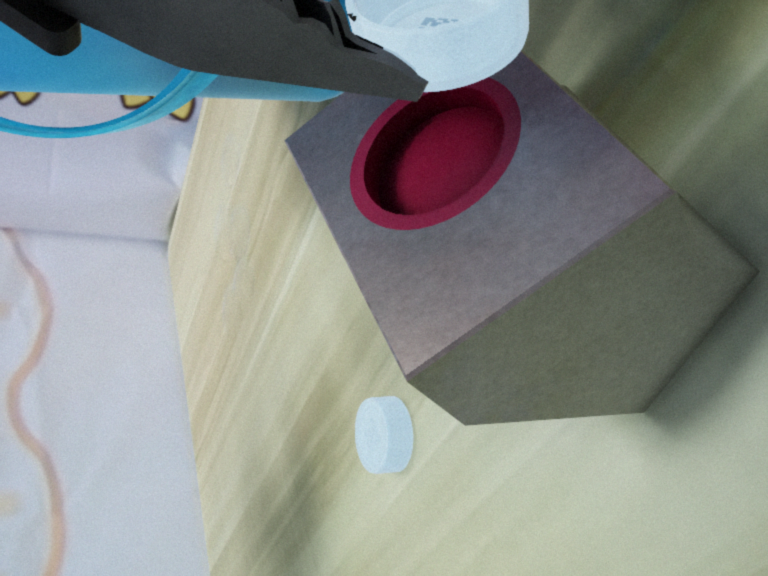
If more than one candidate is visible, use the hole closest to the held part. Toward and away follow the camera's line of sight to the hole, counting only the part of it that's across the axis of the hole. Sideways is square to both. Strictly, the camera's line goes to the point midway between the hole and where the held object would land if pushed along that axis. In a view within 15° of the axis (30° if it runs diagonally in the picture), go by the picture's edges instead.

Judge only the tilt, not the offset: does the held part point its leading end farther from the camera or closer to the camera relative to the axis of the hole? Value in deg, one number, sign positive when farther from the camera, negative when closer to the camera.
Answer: -1.3
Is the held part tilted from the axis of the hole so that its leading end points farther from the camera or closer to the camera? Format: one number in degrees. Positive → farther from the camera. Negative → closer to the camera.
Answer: -1.3
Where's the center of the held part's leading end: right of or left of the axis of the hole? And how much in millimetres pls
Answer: 14.1 mm right
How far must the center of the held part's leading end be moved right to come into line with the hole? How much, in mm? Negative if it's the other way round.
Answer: -14.1
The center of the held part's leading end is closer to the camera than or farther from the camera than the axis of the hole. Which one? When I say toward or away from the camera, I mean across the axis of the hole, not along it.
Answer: Closer
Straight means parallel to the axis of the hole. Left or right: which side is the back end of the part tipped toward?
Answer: Right
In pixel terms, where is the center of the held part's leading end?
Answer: (443, 43)
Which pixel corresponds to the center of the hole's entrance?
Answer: (430, 148)
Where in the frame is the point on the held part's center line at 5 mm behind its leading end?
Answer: (439, 19)
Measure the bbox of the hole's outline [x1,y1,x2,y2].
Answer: [363, 87, 503, 214]
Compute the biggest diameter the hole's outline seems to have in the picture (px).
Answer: 157
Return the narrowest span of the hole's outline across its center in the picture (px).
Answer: 105
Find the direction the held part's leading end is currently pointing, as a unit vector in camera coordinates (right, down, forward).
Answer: [0.20, 0.62, 0.76]
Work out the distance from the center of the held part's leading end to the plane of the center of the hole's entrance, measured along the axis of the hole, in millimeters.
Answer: 28.0
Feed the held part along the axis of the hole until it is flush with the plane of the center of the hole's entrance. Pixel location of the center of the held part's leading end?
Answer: (496, 134)
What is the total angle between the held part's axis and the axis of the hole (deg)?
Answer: 19.2
